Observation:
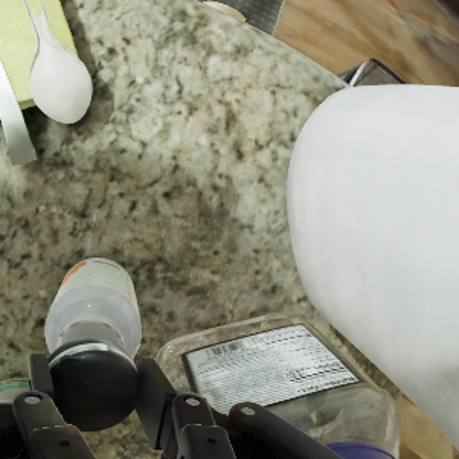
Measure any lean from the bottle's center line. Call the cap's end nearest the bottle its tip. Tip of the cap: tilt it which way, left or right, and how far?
10.7° to the right
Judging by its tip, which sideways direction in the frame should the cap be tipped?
Right
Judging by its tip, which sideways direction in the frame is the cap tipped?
Left
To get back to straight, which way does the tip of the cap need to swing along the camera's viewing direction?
Away from the camera
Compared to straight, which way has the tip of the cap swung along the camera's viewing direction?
Toward the camera
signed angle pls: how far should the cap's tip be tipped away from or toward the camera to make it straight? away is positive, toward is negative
+9.2°
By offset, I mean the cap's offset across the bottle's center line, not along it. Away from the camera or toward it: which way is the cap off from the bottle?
away
